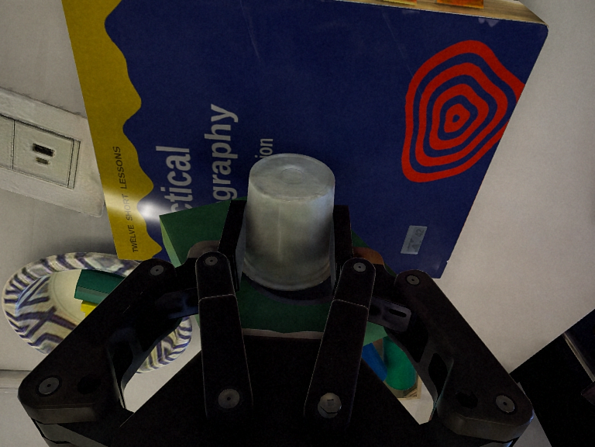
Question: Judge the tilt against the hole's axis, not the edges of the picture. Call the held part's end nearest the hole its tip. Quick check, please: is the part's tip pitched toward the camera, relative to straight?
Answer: No
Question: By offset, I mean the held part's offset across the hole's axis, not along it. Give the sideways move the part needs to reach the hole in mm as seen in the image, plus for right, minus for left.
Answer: +6.5 mm
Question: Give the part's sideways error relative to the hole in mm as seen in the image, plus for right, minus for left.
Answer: -6.5 mm
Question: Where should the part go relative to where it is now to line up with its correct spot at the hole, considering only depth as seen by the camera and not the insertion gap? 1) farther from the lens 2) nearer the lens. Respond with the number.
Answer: 2
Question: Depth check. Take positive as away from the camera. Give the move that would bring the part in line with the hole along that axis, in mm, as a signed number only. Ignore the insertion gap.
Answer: -4.0
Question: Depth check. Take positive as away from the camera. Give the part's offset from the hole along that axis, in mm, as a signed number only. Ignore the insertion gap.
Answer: +4.0
